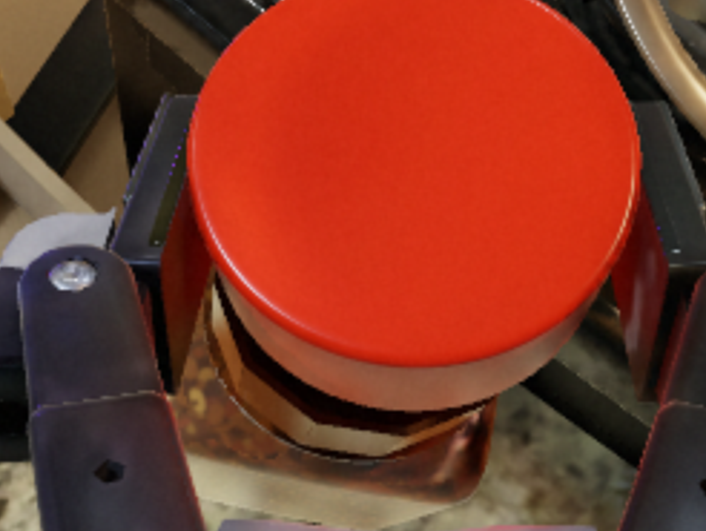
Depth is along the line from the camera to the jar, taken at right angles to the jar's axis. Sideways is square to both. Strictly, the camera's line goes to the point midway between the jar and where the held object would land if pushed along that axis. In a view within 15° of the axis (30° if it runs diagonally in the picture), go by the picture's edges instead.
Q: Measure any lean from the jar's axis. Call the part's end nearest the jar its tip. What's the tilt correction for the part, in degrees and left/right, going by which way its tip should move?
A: 9° left

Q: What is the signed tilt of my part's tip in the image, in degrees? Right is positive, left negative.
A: 9°

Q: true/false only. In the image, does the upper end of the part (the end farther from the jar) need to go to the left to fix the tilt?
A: false

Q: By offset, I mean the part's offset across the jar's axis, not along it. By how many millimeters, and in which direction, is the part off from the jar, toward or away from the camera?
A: 5.5 mm away from the camera
